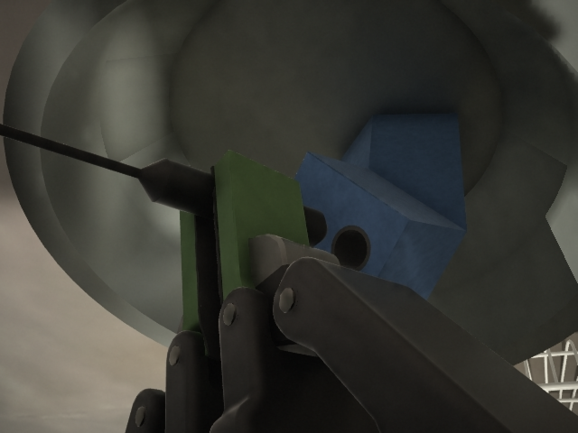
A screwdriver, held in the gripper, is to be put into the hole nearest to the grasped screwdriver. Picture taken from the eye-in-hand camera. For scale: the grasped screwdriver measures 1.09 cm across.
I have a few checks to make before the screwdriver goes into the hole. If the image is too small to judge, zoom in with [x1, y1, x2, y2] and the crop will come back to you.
[290, 170, 410, 290]
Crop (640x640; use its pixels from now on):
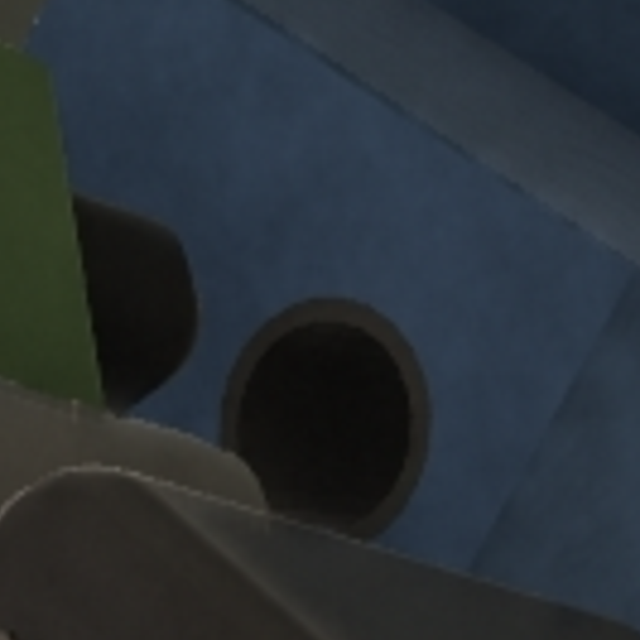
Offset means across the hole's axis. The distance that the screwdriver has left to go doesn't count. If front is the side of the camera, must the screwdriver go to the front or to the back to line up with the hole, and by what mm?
To the back, 0.9 mm.
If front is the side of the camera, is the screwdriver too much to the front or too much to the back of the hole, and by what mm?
Too much to the front, 0.9 mm.
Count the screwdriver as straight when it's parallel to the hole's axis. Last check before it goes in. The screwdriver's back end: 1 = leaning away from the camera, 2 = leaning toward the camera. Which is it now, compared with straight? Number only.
1
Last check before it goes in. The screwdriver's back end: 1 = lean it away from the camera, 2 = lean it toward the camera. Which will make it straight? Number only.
2
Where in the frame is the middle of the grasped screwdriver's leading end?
[165, 330]
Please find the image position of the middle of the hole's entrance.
[322, 426]
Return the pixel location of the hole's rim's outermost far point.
[237, 414]
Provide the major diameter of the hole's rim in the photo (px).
214 px
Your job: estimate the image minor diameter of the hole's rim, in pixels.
174 px
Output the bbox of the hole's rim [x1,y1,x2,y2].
[236, 320, 411, 533]
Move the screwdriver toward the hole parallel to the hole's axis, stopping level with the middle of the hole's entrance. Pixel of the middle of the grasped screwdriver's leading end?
[343, 356]
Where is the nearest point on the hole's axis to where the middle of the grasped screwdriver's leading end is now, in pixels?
[142, 405]
